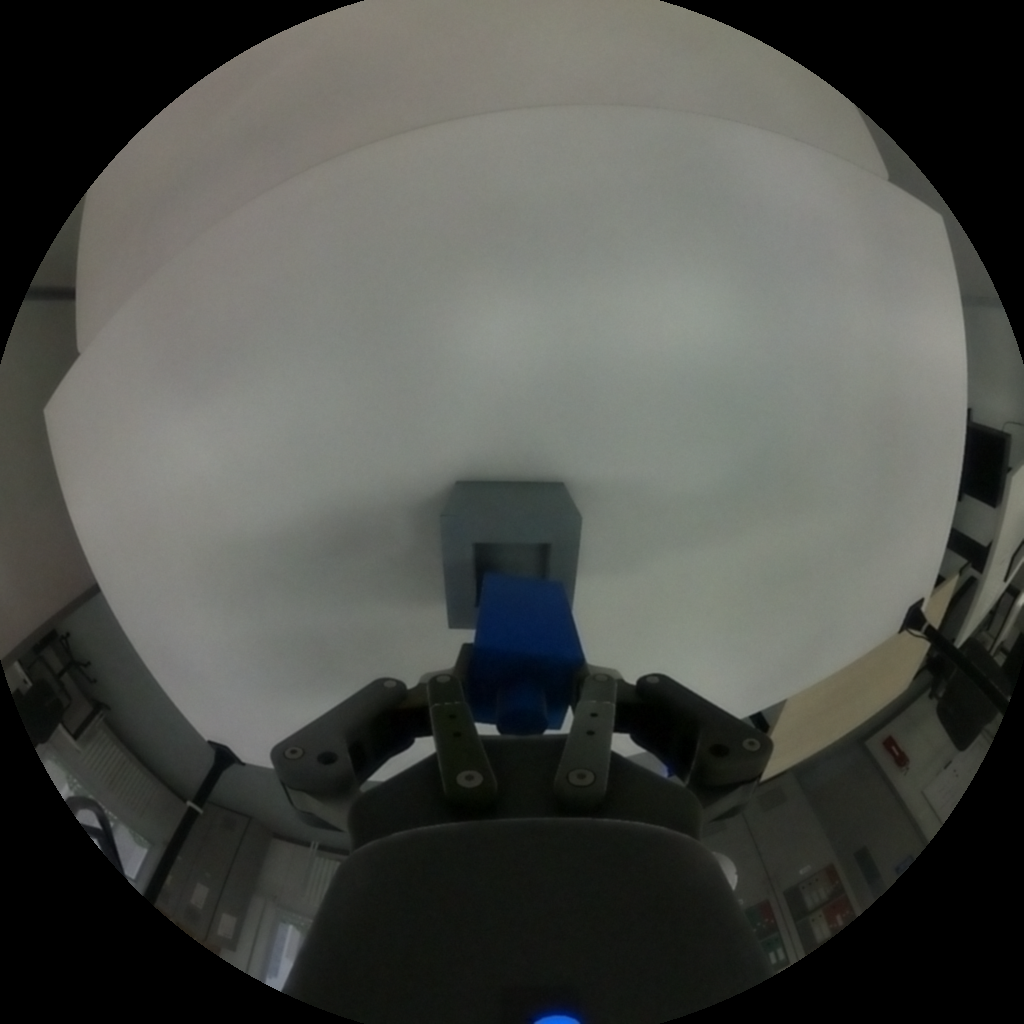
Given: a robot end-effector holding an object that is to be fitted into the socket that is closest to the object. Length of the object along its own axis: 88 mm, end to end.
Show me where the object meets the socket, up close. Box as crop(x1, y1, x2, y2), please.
crop(340, 480, 690, 830)
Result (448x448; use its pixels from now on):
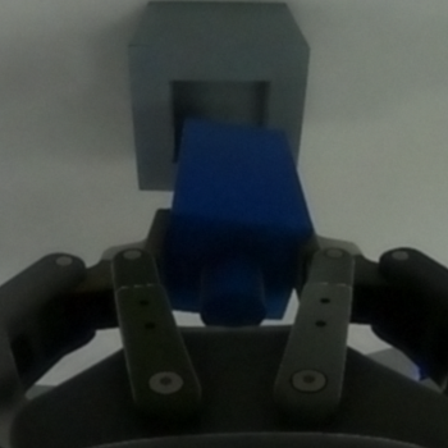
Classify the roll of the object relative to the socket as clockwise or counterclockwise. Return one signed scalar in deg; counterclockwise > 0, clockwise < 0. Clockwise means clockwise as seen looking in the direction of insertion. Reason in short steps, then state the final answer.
Across its leading end, its midline runs from x=179, y=161 to x=276, y=173
Matched to the socket, that would run from x=179, y=166 to x=277, y=167
So it's rolled about 8° clockwise
Answer: -8
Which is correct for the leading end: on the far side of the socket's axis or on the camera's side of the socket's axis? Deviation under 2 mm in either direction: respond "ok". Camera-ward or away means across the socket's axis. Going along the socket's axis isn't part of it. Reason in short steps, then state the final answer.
Leading end at x=228, y=167, socket at x=219, y=124
Gap along the axis ≈ 39.1 mm
Pushed straight in, it lands at x=225, y=124
Its miss has a component of 0.3 px towards the camera
Scale that way ≈ 1.63 px/mm
Offset = 0.3 / 1.63 = 0.2 mm
Answer: ok
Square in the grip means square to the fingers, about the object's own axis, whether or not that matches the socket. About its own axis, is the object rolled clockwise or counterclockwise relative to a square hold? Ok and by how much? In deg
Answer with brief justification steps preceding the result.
Across its leading end, its midline runs from x=179, y=161 to x=276, y=173
Square in the fingers, that would run from x=179, y=167 to x=277, y=166
So it's rolled about 9° clockwise
Answer: clockwise, 9 degrees
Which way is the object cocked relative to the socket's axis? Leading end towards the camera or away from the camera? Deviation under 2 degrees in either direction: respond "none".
away
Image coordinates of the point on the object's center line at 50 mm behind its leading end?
x=230, y=236
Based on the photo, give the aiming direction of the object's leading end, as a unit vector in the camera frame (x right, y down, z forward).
[0.00, -0.26, 0.97]
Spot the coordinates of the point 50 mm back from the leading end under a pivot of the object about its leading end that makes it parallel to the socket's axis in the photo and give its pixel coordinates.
x=232, y=246
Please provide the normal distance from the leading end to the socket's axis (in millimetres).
3.5 mm
